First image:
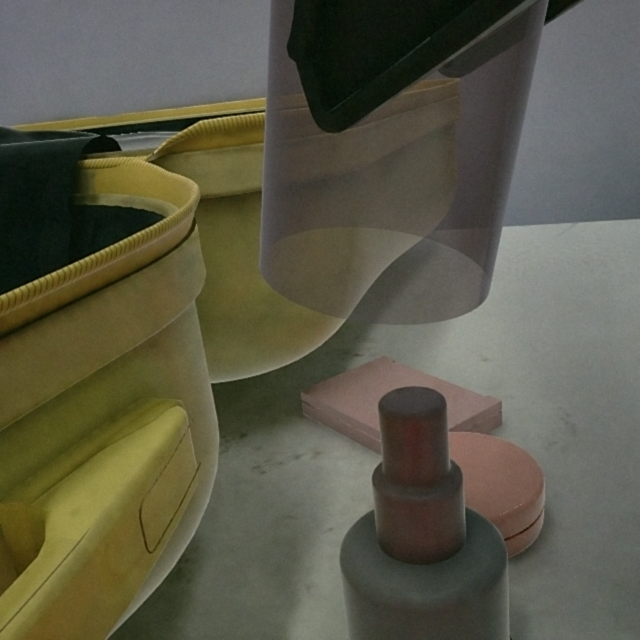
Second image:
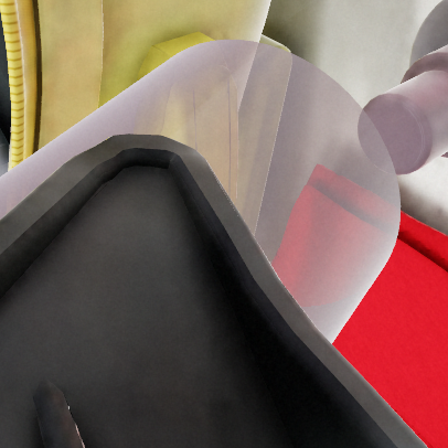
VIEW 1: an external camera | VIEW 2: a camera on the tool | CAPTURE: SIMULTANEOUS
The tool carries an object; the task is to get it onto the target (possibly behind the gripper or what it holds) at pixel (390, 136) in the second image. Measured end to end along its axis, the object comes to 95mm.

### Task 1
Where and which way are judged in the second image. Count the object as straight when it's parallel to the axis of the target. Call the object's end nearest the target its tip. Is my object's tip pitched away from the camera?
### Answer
Yes.
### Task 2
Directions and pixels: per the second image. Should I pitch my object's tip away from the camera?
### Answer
No.
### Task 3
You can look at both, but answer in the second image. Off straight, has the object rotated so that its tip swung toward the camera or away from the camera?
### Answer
Away from the camera
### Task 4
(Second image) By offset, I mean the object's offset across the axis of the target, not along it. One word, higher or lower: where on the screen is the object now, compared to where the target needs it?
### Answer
higher
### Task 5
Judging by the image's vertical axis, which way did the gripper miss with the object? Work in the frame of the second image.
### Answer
Up
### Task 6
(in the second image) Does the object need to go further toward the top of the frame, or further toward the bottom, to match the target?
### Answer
Further toward the bottom
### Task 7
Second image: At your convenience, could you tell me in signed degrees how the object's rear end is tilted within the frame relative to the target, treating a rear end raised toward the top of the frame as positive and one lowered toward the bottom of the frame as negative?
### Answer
-12°
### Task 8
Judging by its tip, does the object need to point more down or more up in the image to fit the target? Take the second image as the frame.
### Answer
down
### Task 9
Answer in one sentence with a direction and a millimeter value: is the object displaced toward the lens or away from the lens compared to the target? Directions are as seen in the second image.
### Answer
It is displaced 4.9 mm away from the lens.
